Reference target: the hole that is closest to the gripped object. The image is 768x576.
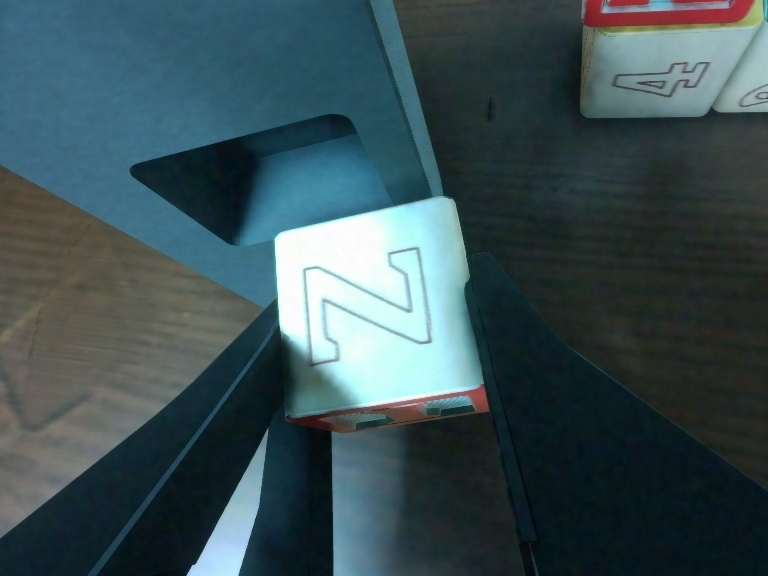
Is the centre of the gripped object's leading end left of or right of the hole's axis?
right

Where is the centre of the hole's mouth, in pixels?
(278, 193)

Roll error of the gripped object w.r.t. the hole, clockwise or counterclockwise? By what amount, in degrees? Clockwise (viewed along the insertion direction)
1° clockwise

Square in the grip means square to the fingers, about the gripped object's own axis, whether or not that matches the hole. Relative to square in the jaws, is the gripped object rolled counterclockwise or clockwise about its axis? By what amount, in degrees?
0°

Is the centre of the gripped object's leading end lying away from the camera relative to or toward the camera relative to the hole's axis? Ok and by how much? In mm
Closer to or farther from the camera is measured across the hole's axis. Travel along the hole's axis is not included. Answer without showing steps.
16.6 mm away

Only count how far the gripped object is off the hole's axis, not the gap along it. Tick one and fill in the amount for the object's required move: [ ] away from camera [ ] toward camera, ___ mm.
Toward camera, 16.6 mm

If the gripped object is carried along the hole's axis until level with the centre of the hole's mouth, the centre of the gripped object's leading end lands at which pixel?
(377, 228)

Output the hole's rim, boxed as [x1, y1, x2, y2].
[119, 109, 397, 248]

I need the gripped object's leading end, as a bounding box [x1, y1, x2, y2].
[268, 191, 467, 290]

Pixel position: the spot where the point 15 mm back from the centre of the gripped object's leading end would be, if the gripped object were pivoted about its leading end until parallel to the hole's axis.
(390, 328)

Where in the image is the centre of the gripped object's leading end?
(379, 249)

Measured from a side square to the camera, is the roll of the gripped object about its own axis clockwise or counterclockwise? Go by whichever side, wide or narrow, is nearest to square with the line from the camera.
counterclockwise

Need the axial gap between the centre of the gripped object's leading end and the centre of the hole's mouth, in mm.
4.1

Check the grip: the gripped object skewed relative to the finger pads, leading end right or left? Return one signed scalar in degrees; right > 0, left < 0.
0

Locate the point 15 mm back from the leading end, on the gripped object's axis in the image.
(390, 327)

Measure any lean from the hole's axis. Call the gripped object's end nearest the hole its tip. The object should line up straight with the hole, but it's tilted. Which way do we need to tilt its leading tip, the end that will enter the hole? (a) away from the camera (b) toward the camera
b

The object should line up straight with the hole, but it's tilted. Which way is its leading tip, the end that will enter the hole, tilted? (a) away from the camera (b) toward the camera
a

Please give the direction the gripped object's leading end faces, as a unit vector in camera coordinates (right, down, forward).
[-0.12, -0.93, 0.35]

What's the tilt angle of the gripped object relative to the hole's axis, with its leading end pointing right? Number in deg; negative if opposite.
0
